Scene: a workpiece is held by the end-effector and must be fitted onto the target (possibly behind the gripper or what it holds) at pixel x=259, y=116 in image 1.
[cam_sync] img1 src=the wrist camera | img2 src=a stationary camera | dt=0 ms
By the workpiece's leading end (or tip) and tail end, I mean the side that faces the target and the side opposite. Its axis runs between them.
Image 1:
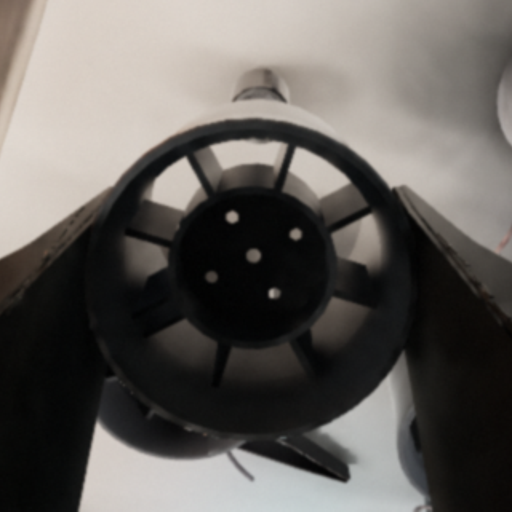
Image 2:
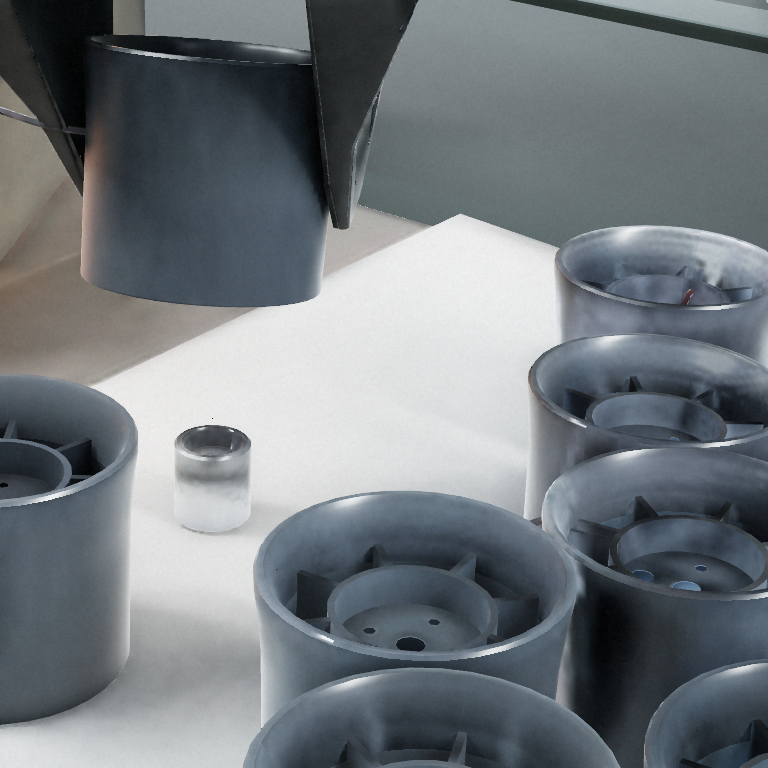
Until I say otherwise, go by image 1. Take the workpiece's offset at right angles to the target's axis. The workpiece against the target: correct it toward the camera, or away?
toward the camera

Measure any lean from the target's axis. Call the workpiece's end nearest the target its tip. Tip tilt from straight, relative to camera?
12° away from the camera.

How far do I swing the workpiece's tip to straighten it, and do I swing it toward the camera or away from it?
12°, toward the camera
